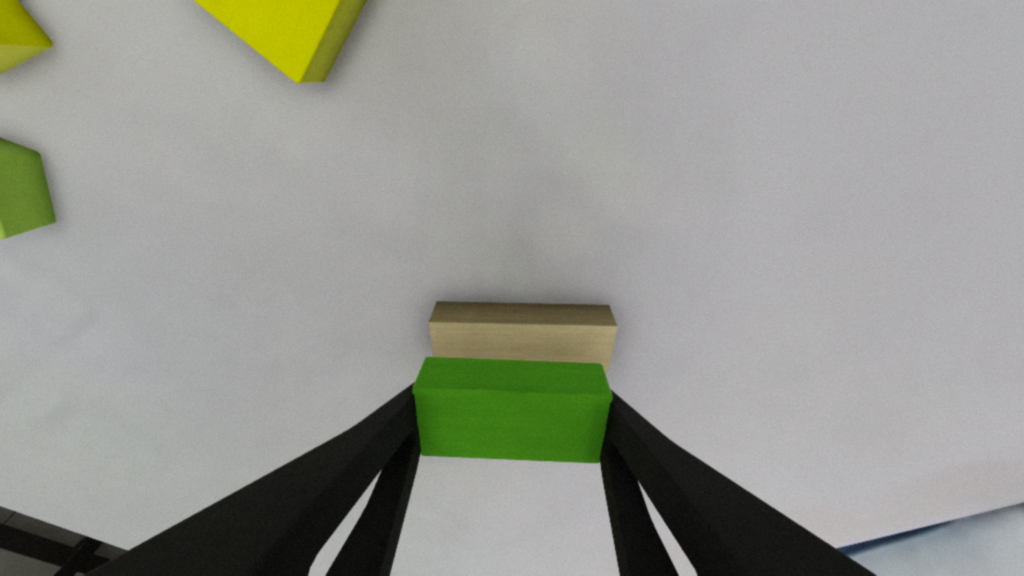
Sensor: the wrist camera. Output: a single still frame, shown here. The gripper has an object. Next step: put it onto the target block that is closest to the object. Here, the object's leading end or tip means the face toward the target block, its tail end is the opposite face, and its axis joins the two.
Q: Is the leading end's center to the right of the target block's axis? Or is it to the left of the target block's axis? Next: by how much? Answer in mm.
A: left, 3.5 mm
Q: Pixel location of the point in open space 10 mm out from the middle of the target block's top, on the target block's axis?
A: [522, 366]
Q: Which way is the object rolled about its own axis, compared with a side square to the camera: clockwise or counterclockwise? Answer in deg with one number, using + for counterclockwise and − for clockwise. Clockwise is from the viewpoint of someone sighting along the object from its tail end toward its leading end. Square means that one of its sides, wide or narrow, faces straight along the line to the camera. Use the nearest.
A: 0
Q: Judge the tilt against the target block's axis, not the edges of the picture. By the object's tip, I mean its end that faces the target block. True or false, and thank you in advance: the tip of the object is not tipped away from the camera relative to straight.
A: False
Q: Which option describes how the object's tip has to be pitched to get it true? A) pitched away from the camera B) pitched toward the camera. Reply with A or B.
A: B
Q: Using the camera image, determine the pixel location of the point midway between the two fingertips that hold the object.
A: [512, 399]
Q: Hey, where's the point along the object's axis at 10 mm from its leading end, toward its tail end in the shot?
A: [511, 415]
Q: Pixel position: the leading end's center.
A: [512, 393]
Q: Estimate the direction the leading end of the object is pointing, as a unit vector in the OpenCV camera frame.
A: [0.03, -0.43, 0.90]
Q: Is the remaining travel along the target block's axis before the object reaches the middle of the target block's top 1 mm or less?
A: no
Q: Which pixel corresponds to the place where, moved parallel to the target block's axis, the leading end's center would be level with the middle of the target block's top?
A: [513, 342]
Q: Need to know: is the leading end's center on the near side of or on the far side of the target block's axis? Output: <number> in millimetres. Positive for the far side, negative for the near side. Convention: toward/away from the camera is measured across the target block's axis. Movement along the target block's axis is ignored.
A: -3.2
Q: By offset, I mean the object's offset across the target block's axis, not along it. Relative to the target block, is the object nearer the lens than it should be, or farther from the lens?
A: Nearer
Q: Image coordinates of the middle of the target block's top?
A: [522, 348]
